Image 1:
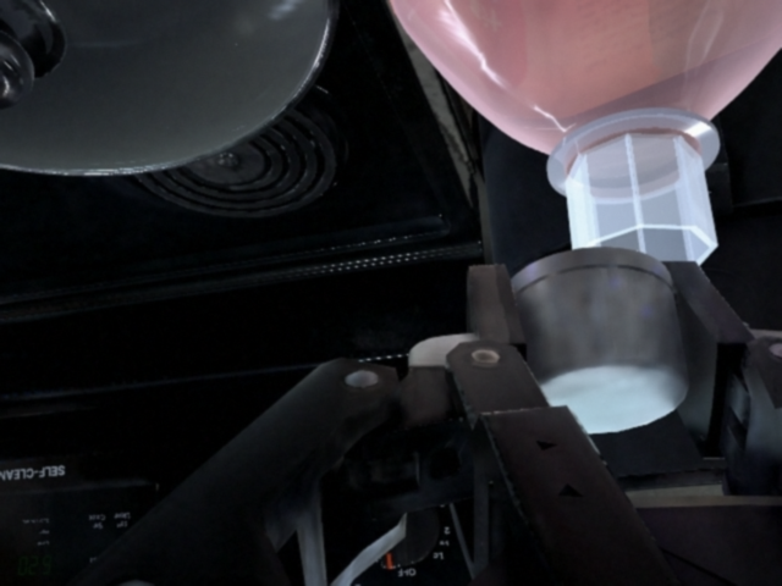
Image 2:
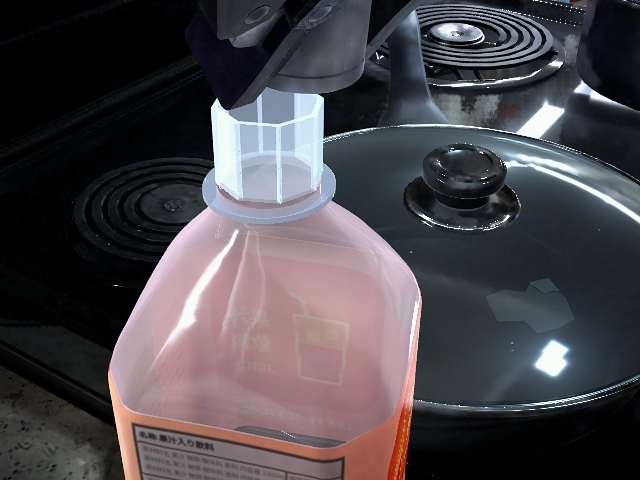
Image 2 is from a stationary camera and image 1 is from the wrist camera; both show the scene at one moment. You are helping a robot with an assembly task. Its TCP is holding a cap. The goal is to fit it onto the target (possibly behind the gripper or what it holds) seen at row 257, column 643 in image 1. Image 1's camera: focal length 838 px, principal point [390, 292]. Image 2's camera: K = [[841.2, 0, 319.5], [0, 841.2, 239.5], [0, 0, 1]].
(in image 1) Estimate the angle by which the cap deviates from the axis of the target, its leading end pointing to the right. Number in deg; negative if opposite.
-2.0

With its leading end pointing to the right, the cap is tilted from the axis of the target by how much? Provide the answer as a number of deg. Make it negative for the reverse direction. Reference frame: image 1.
-2.0

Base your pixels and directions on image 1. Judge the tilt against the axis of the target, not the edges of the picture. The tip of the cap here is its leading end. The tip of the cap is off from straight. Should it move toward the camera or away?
toward

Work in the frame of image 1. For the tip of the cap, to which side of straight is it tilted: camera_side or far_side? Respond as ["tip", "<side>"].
["tip", "far_side"]

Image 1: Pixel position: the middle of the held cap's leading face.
[584, 292]

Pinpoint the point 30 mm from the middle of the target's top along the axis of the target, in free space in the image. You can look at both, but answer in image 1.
[666, 407]

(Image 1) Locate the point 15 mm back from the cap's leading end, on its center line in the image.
[595, 360]

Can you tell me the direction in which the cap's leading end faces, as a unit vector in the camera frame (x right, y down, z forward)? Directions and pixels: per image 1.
[0.00, -0.84, 0.55]

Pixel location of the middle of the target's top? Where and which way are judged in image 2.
[268, 101]

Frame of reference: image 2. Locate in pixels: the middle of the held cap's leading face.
[298, 62]

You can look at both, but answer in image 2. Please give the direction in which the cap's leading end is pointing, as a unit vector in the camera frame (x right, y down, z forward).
[-0.12, 0.76, 0.64]

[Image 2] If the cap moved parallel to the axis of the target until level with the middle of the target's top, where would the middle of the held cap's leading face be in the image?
[298, 85]

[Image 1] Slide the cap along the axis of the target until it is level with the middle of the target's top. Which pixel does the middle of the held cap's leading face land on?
[581, 264]
